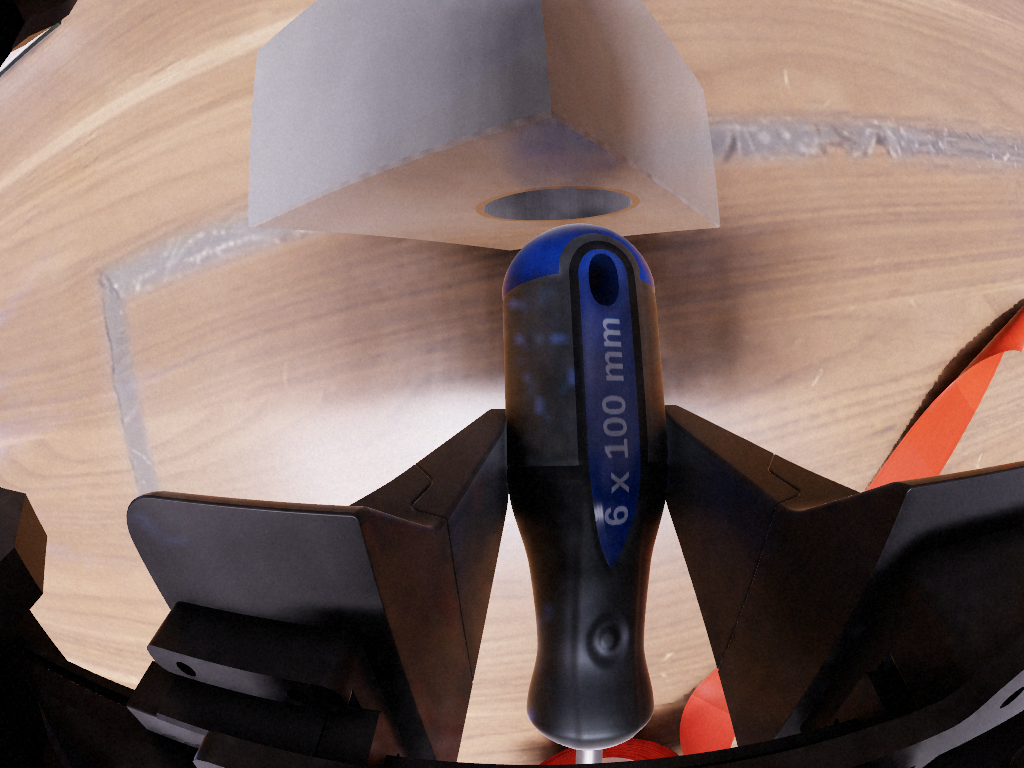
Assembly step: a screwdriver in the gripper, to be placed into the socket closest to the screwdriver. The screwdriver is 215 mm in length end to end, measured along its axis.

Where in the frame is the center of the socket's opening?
[557, 206]
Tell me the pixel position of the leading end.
[574, 236]
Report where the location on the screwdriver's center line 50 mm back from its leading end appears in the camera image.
[587, 454]
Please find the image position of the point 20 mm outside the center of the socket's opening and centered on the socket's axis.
[563, 290]
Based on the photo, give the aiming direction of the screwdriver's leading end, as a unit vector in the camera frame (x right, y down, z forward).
[-0.02, -0.98, 0.18]
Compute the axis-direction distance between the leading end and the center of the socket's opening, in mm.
7 mm
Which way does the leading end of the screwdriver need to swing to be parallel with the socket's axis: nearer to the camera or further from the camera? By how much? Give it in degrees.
Nearer, 18°
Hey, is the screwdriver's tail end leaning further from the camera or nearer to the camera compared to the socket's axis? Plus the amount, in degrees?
Nearer, 18°
